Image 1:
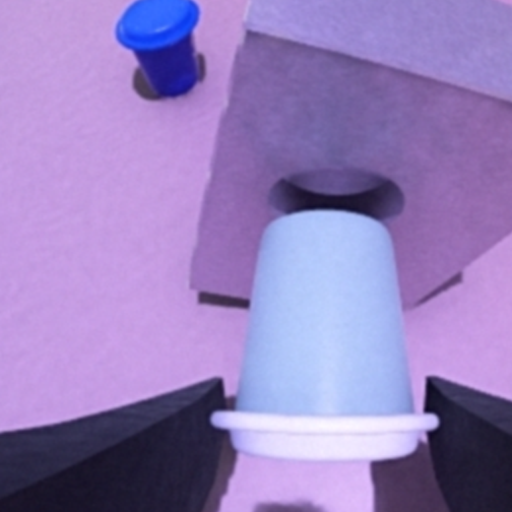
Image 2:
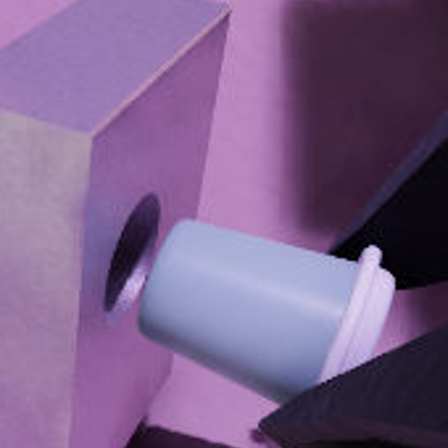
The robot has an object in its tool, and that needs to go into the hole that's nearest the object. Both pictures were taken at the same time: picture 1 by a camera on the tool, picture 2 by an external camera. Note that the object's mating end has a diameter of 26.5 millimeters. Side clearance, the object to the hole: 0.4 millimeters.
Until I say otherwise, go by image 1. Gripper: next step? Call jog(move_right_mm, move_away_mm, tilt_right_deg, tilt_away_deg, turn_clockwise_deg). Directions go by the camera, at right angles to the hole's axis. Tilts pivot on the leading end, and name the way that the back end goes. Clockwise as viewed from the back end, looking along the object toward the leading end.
jog(1.7, -0.3, -1, -5, 0)
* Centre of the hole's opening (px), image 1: (335,205)
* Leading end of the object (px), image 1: (326,233)
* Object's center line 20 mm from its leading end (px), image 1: (325,335)
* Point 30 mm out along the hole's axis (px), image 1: (333,353)
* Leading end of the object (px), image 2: (158,275)
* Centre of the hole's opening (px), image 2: (133,259)
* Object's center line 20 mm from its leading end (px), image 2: (255,312)
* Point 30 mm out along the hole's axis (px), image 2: (277,306)
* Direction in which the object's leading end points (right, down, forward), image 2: [-0.91, -0.35, 0.23]
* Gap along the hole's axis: 6 mm
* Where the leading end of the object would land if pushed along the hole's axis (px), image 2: (129,266)
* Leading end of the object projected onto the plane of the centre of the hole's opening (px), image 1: (327,205)
